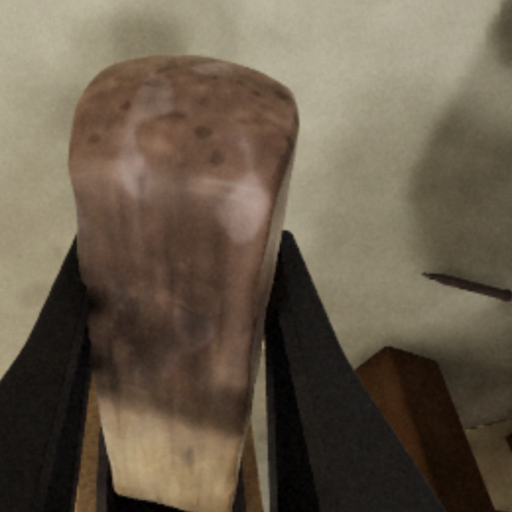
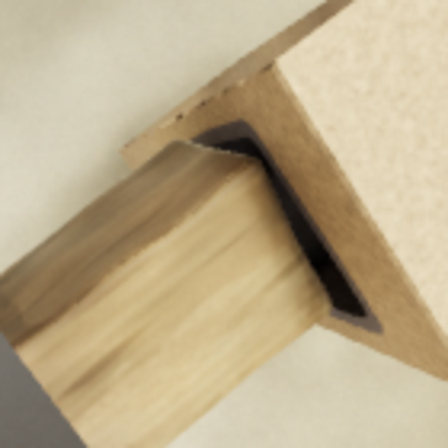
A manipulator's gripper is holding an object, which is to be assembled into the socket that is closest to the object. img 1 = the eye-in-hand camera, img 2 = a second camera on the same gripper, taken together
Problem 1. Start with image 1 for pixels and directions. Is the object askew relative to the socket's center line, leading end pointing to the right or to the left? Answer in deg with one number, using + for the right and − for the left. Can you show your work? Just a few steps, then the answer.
Leading end at [182, 458]
50 mm back along its center line: [182, 383]
If it were straight, that would be at [186, 373]
The difference has a component of 3.1 px to the left
At about 3.85 px/mm, that's 3.1 / 3.85 = 0.8 mm
Its tail end leans asin(0.8 / 50) = 1° that way, so its leading end points to the right
=> +1
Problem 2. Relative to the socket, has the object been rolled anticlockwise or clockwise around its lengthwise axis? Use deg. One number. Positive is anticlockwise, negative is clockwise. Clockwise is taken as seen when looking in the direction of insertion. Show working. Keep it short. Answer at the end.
Across its leading end, its midline runs from [127, 445] to [238, 472]
Matched to the socket, that would run from [124, 463] to [238, 455]
So it's rolled about 18° clockwise
=> -18
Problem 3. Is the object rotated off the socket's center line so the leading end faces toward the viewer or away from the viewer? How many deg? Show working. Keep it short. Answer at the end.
Leading end at [182, 458]
50 mm back along its center line: [182, 383]
If it were straight, that would be at [186, 373]
The difference has a component of 9.6 px toward the viewer
At about 3.43 px/mm, that's 9.6 / 3.43 = 2.8 mm
Its tail end leans asin(2.8 / 50) = 3° that way, so its leading end points away from the viewer
=> away, 3°
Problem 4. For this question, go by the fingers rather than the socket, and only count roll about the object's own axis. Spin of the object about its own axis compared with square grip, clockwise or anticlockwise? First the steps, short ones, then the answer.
Across its leading end, its midline runs from [127, 445] to [238, 472]
Square in the fingers, that would run from [125, 459] to [239, 458]
So it's rolled about 14° clockwise
=> clockwise
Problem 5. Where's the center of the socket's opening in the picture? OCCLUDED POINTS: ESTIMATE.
[169, 462]
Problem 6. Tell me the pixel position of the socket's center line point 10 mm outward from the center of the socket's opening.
[170, 447]
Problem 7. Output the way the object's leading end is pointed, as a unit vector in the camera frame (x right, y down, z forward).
[-0.04, 0.68, 0.73]
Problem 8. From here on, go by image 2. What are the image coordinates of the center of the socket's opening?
[274, 226]
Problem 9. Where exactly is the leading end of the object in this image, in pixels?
[255, 217]
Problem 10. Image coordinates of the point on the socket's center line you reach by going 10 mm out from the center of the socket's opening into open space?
[233, 257]
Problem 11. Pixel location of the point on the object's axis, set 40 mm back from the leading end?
[92, 347]
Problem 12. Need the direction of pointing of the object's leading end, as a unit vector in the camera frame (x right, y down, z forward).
[0.78, -0.62, 0.05]
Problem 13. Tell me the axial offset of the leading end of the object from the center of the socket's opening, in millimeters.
2.2 mm
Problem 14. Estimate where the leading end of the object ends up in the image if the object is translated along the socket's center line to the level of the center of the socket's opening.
[264, 210]
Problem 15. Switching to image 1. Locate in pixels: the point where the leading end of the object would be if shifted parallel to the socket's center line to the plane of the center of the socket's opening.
[182, 462]
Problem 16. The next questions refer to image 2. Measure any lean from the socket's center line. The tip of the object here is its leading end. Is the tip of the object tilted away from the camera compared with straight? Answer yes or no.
yes
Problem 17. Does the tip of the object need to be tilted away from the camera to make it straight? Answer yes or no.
no
